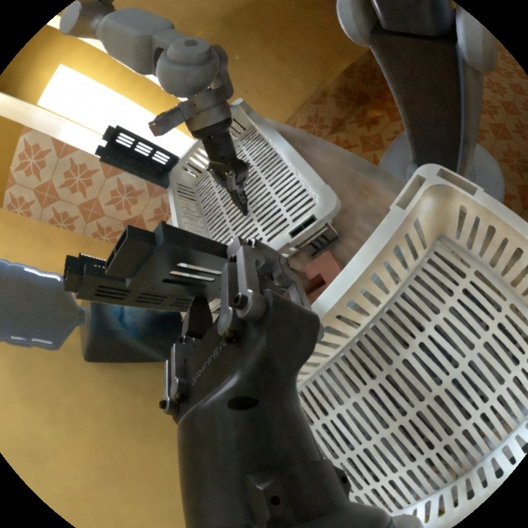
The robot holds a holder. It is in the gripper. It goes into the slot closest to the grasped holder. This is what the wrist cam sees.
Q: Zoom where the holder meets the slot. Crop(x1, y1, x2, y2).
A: crop(170, 200, 370, 400)
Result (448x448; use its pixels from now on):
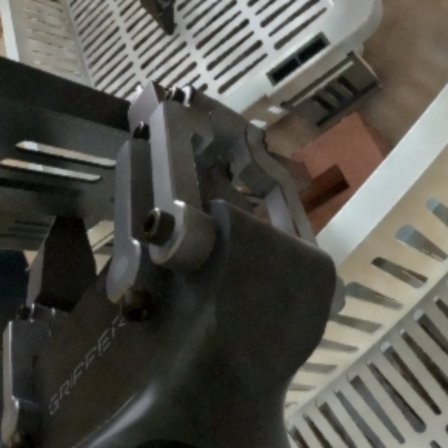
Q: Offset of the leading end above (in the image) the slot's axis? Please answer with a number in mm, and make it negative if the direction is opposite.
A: -3.5
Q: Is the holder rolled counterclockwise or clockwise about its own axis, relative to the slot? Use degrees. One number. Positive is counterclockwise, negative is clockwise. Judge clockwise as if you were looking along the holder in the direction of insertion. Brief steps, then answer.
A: Across its leading end, its midline runs from [280, 193] to [286, 206]
Matched to the slot, that would run from [280, 193] to [287, 206]
So it's rolled about 2° clockwise
Answer: -2
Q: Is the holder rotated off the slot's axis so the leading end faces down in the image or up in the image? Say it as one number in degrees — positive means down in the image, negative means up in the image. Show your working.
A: Leading end at [283, 200]
50 mm back along its center line: [241, 192]
If it were straight, that would be at [239, 188]
The difference has a component of 3.3 px down in the image
At about 1.95 px/mm, that's 3.3 / 1.95 = 1.7 mm
Its tail end leans asin(1.7 / 50) = 2° that way, so its leading end points up in the image
Answer: -2
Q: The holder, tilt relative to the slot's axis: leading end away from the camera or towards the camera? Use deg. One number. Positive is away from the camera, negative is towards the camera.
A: 2
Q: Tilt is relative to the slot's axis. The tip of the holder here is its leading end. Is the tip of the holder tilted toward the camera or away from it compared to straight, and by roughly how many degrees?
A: Away from the camera, 2°
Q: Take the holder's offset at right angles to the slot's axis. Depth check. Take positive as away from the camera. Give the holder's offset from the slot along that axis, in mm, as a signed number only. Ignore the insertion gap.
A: +11.7
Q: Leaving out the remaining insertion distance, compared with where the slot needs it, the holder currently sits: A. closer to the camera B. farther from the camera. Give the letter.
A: B
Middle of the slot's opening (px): [305, 199]
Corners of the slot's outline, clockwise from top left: [263, 211], [336, 162], [349, 186], [274, 234]
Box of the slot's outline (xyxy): [263, 162, 349, 234]
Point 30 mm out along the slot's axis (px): [282, 193]
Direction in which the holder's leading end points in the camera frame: [0.56, 0.18, 0.81]
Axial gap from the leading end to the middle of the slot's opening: 4.1 mm
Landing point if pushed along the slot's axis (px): [286, 200]
